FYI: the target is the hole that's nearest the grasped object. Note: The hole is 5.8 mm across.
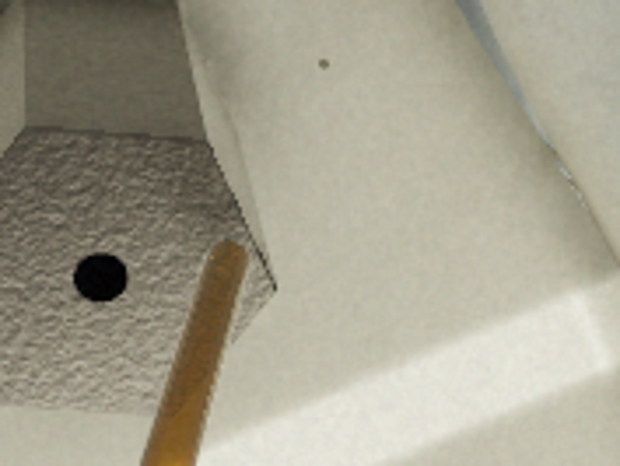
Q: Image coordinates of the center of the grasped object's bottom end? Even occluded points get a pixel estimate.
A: x=228, y=258

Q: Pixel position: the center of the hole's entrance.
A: x=100, y=277

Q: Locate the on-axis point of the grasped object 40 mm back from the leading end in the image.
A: x=171, y=451

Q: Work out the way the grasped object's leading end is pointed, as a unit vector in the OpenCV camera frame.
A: [0.20, -0.33, 0.92]

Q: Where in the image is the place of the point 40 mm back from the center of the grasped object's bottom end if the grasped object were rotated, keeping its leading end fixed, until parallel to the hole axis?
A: x=272, y=459

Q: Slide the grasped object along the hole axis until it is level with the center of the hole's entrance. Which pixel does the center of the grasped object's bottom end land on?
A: x=225, y=242

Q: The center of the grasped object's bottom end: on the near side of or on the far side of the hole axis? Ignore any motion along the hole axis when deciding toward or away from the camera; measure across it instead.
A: Near side

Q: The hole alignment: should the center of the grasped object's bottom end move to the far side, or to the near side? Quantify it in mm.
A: Far side, 2 mm

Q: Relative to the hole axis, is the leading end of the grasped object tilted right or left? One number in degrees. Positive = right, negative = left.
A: 12

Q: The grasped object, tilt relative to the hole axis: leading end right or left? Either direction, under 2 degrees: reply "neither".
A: Right

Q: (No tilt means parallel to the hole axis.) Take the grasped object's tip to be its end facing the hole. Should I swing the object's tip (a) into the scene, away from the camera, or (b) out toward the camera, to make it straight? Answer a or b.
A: b

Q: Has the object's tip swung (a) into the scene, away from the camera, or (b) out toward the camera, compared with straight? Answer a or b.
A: a
